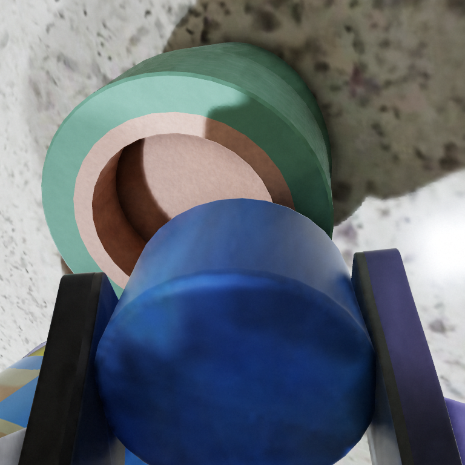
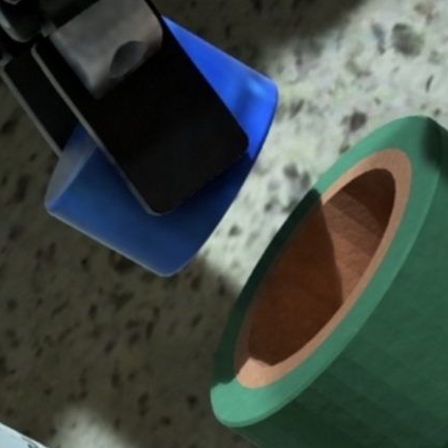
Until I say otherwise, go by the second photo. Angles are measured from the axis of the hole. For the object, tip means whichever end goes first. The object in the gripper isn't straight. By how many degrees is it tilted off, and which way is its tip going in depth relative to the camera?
5°, tip toward the camera
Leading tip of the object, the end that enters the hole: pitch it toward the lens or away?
Away
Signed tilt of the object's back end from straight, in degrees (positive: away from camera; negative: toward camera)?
+5°
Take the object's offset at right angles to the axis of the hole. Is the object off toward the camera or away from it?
away
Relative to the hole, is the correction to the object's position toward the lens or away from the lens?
Toward the lens
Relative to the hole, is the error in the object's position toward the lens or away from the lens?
Away from the lens
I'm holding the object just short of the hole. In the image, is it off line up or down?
up
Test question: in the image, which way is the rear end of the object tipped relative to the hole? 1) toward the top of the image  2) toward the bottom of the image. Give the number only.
2
